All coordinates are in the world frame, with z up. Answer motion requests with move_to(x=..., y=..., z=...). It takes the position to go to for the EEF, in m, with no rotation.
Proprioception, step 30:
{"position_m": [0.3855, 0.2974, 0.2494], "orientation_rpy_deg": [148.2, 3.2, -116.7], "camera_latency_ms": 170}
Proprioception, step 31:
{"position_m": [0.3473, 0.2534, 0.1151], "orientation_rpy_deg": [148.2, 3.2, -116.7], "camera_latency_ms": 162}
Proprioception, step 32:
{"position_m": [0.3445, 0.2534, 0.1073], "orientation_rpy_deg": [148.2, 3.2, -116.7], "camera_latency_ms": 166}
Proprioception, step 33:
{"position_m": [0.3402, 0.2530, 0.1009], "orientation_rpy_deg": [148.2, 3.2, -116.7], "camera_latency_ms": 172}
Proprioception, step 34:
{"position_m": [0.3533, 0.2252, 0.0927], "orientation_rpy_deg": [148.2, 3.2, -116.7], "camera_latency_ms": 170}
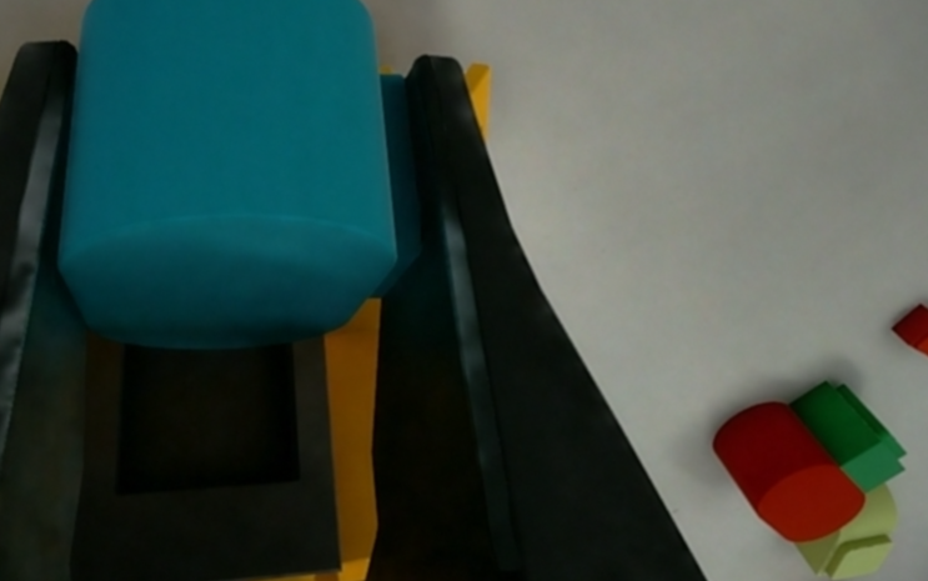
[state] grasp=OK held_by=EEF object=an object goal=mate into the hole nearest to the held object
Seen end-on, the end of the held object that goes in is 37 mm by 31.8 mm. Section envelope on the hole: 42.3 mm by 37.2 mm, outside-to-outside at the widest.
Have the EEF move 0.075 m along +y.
move_to(x=0.3533, y=0.3002, z=0.0927)

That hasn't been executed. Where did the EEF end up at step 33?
[0.3402, 0.2530, 0.1009]
